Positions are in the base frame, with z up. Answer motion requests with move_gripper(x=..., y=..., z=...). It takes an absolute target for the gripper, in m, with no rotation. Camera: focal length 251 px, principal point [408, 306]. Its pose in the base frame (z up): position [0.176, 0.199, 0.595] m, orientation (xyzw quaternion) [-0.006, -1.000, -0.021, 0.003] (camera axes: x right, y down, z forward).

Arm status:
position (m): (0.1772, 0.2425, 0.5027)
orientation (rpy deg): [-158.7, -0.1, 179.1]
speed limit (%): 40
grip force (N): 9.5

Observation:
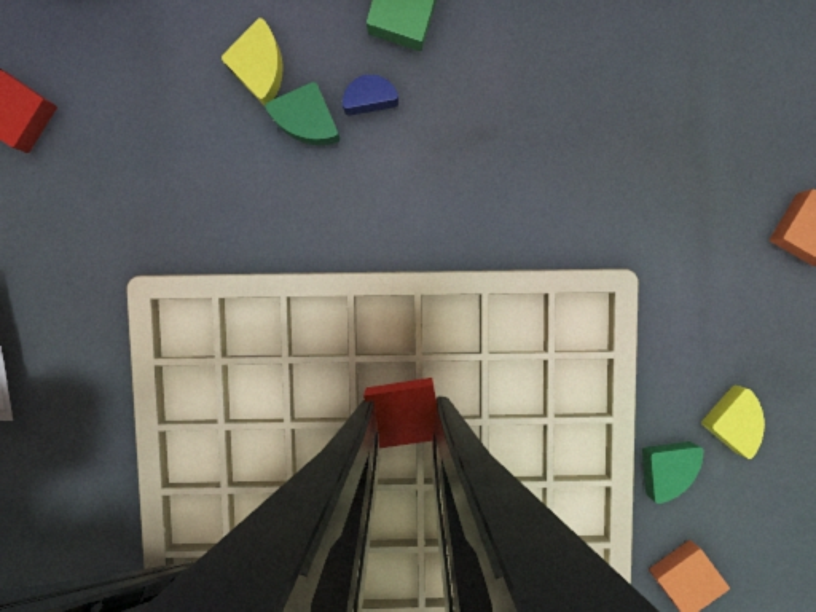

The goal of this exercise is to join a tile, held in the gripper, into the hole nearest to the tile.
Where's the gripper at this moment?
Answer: (0.1772, 0.2425, 0.5027)
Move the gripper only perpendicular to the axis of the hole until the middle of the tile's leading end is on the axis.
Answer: move_gripper(x=0.1856, y=0.2418, z=0.5027)
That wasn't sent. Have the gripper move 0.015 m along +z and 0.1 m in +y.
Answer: move_gripper(x=0.1772, y=0.3425, z=0.5177)
